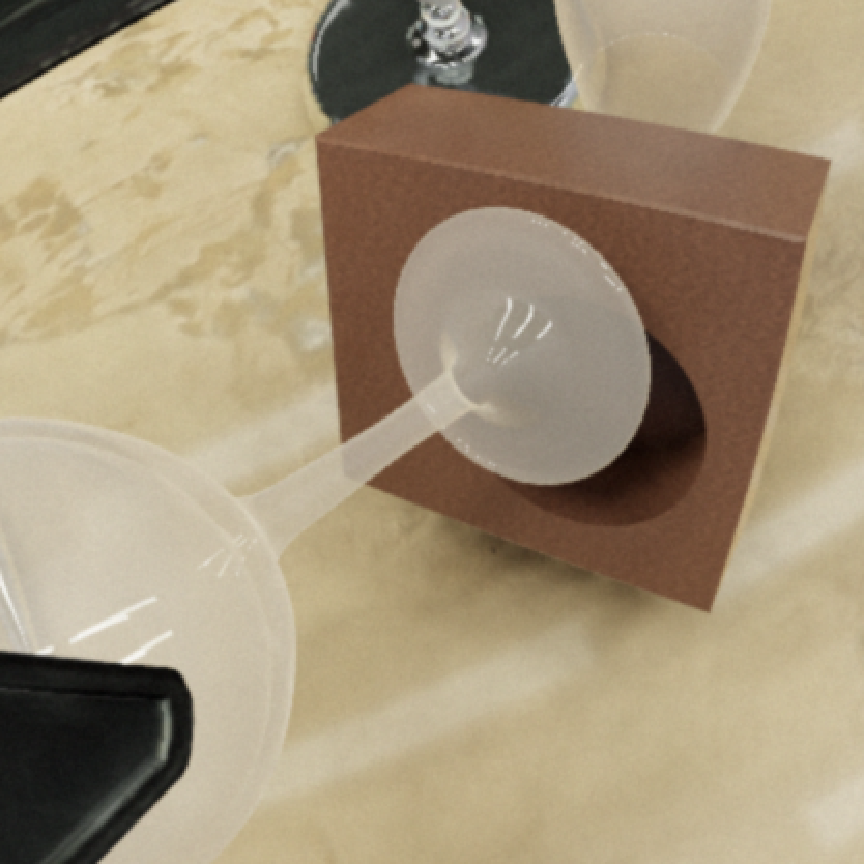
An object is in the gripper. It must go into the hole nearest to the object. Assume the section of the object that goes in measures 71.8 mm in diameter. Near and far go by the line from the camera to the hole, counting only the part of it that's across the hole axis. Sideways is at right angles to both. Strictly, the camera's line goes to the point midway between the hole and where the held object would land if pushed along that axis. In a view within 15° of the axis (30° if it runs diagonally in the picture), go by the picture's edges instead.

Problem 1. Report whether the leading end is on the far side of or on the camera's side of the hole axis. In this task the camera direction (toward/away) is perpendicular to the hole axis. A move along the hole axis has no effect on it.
camera's side

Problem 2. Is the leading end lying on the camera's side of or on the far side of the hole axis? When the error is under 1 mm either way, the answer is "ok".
camera's side

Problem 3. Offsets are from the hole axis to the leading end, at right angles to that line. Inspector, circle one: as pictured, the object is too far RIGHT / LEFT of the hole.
Left

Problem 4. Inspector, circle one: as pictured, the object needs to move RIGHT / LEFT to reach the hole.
Right

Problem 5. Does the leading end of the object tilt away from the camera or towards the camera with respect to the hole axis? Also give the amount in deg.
4.5° away

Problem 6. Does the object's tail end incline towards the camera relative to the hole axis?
yes

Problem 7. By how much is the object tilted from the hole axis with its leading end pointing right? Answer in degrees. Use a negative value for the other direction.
8.5

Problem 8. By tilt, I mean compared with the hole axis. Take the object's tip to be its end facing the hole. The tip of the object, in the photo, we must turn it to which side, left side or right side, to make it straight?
left

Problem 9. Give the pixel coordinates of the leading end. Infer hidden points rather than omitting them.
(517, 349)

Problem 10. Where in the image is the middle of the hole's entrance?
(573, 419)

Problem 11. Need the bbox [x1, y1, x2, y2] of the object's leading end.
[400, 206, 652, 479]

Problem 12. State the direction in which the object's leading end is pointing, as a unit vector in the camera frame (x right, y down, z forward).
[0.65, -0.31, 0.69]

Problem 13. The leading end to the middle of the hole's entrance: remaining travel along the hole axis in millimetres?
16.3 mm

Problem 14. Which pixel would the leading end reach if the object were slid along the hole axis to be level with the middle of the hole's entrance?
(543, 317)
